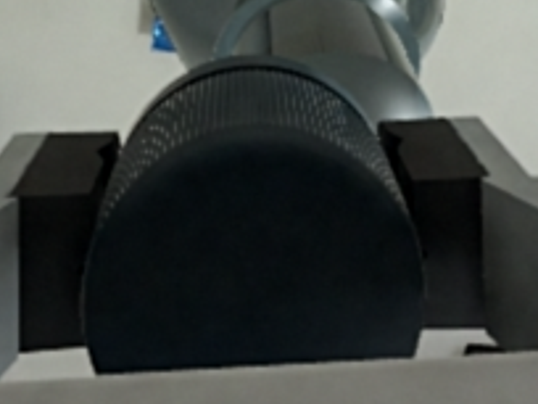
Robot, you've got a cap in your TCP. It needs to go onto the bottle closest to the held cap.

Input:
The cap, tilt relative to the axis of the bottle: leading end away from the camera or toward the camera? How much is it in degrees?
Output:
Away, 13.5 degrees
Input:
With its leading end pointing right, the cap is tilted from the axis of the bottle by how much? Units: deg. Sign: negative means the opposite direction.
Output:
-1.4
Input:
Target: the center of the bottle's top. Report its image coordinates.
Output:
[333, 143]
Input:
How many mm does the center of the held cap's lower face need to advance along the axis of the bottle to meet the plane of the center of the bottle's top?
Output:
7.3 mm
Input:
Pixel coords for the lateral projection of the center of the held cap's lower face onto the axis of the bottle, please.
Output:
[342, 184]
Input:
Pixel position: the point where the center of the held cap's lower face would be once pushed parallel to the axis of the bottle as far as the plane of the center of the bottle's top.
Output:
[249, 150]
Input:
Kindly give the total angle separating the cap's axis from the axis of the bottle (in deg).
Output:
13.6 degrees
